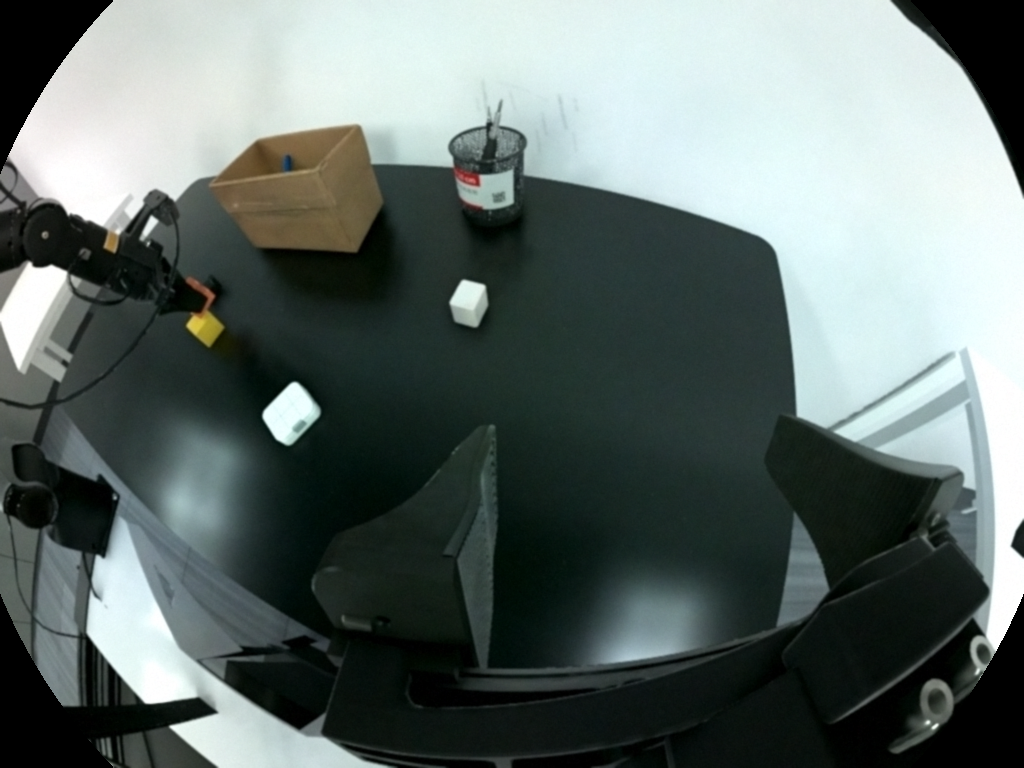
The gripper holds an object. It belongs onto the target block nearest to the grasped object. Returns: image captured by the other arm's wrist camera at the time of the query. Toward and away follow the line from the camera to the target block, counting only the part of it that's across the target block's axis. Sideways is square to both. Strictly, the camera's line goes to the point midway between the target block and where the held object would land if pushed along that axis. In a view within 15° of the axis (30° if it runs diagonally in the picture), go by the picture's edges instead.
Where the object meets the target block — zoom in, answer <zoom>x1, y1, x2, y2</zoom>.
<zoom>160, 290, 260, 390</zoom>
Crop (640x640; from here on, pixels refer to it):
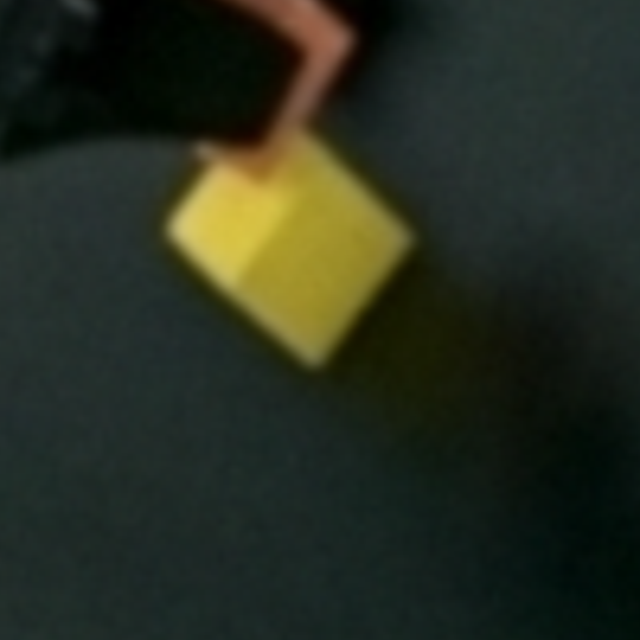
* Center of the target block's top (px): [246, 191]
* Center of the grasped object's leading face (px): [278, 85]
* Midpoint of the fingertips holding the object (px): [253, 63]
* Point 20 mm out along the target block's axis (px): [188, 136]
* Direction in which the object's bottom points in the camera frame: [0.10, 0.26, 0.96]
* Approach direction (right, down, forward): [0.02, 0.42, 0.91]
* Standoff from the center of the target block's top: 11.7 mm
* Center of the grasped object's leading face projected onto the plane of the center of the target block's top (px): [310, 118]

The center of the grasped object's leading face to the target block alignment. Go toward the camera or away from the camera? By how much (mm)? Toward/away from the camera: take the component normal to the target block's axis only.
Can't tell exactly from this view: somewhere between 4.0 mm toward and 8.0 mm away. A closer look or another angle would help.

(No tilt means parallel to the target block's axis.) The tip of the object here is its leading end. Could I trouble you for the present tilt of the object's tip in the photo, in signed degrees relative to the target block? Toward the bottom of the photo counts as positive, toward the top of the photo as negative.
-11°
